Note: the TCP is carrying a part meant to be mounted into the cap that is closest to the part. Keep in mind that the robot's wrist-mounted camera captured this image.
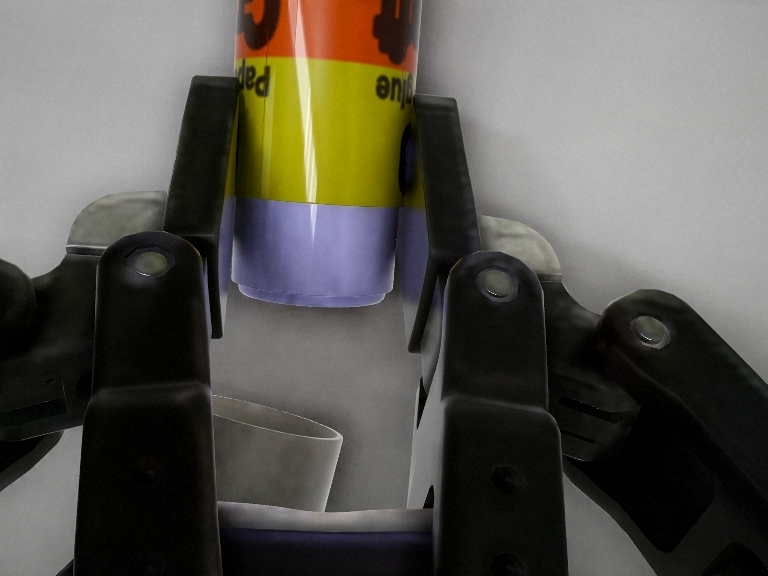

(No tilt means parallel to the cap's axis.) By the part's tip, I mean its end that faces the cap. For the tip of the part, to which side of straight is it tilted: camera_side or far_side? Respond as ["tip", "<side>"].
["tip", "far_side"]

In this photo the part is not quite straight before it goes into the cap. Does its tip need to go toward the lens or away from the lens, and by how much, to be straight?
Toward the lens, 10°

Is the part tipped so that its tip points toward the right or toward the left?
Its tip points toward the right.

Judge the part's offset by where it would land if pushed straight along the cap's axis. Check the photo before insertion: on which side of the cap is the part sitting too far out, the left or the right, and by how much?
The right, 3.4 mm

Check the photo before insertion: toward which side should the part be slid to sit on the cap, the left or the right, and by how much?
The left, 3.4 mm
